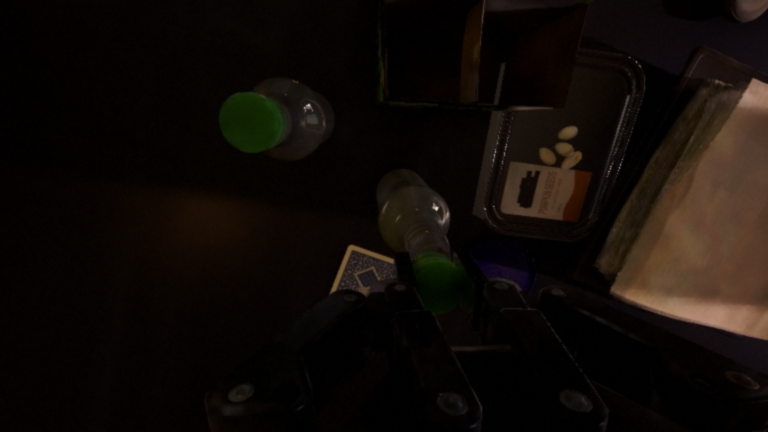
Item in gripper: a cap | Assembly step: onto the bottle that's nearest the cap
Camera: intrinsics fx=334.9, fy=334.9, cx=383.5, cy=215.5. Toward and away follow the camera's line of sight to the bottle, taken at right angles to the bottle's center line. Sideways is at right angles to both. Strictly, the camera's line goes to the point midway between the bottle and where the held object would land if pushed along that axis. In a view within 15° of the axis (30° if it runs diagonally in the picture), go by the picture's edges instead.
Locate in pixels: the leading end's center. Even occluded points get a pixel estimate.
(430, 276)

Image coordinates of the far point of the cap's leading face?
(440, 297)

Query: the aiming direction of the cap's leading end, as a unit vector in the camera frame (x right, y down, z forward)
[-0.03, -0.15, 0.99]

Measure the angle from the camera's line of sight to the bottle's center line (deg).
27.0 degrees

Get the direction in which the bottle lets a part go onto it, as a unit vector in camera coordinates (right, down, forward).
[-0.06, -0.29, 0.96]

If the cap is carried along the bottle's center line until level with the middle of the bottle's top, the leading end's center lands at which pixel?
(428, 271)

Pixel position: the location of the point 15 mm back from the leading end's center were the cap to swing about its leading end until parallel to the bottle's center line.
(436, 291)

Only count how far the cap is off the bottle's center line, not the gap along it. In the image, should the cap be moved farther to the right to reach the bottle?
Yes

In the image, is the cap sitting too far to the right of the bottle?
No

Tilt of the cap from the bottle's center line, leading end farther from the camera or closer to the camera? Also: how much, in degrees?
Farther, 8.0 degrees

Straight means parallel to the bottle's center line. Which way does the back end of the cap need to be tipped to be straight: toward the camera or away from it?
The back end needs to be tipped away from the camera.

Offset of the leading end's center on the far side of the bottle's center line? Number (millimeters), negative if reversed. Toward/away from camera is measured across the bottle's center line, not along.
+4

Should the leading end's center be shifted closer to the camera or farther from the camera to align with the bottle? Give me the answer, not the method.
Closer

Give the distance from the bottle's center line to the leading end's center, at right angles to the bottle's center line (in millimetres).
6 mm
